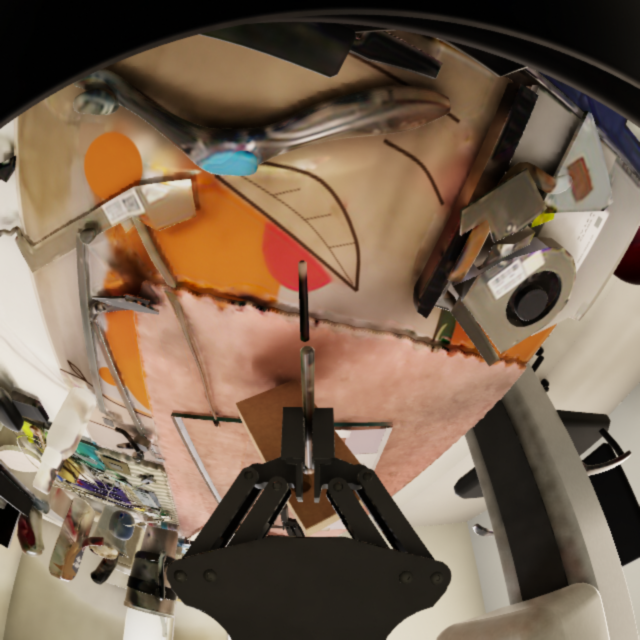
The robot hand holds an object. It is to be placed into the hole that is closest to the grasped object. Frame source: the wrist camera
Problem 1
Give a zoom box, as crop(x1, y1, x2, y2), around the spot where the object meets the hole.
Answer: crop(250, 430, 350, 530)
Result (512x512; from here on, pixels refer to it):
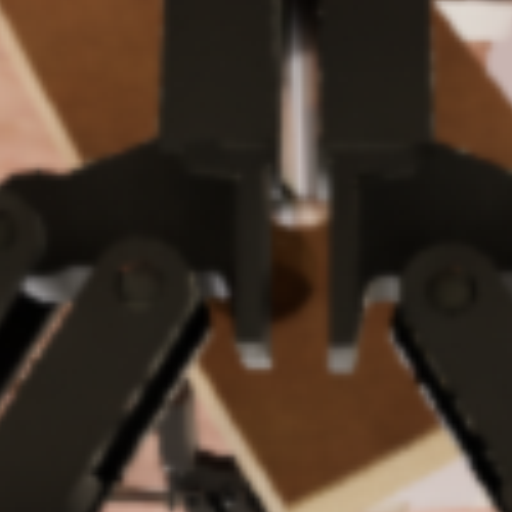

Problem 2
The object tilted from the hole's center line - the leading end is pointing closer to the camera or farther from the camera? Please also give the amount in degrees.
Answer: 1.6 degrees closer

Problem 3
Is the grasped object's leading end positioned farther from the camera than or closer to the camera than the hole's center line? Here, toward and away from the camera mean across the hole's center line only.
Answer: Closer

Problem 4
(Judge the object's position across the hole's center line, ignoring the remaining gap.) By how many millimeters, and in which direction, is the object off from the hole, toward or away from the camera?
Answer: 3.8 mm toward the camera

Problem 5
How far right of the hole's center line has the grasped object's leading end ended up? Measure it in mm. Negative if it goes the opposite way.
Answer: +4.9
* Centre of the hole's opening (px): (258,271)
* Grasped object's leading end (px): (301,190)
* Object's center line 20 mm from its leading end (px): (297,82)
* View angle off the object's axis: 27.9 degrees
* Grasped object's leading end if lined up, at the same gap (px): (246,159)
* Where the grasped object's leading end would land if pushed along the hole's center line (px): (306,299)
